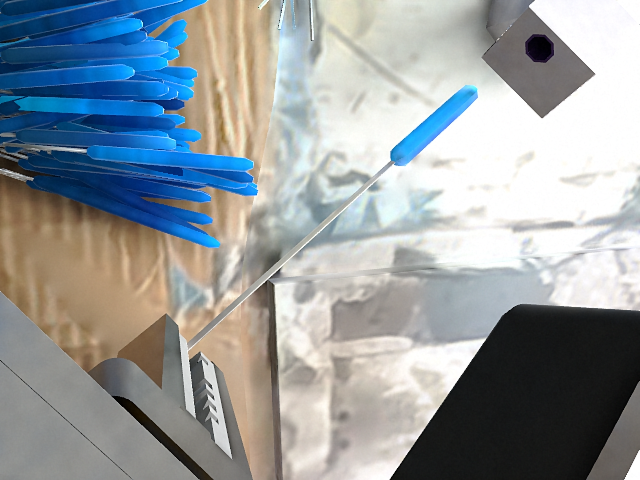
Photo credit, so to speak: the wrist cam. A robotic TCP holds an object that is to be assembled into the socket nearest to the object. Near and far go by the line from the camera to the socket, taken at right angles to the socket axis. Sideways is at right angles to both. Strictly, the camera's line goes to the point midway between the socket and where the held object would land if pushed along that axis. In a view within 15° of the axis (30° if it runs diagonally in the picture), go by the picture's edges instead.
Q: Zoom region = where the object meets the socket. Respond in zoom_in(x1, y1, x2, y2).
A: zoom_in(410, 20, 570, 180)
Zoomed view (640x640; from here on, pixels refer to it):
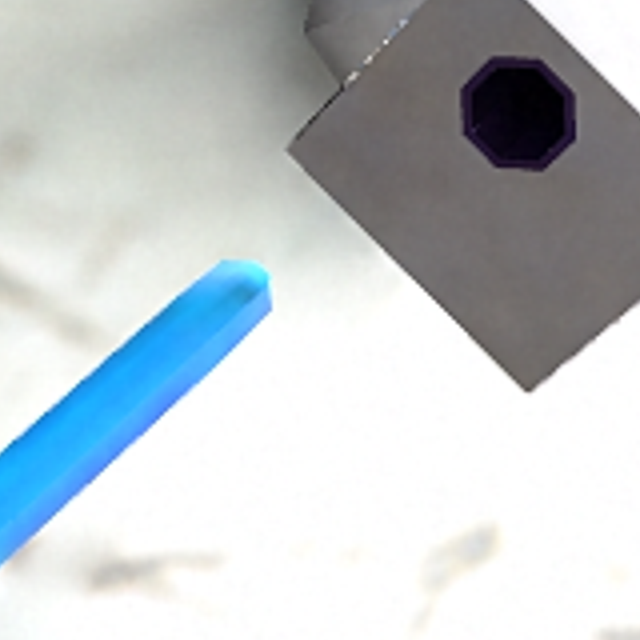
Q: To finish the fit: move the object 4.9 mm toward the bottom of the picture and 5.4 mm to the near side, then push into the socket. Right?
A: Yes. It's already straight, so go ahead.
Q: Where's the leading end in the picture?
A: (254, 279)
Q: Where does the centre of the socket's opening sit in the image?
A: (517, 114)
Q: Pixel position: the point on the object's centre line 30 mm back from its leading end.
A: (49, 464)
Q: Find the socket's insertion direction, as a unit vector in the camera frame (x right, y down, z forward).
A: [0.60, -0.57, 0.55]
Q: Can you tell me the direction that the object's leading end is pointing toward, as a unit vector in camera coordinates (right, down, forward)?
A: [0.61, -0.56, 0.56]
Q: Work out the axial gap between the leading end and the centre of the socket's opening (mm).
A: 31.2 mm
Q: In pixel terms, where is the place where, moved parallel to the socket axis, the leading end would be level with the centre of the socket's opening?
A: (432, 112)
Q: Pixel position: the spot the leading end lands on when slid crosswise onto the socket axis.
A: (342, 285)
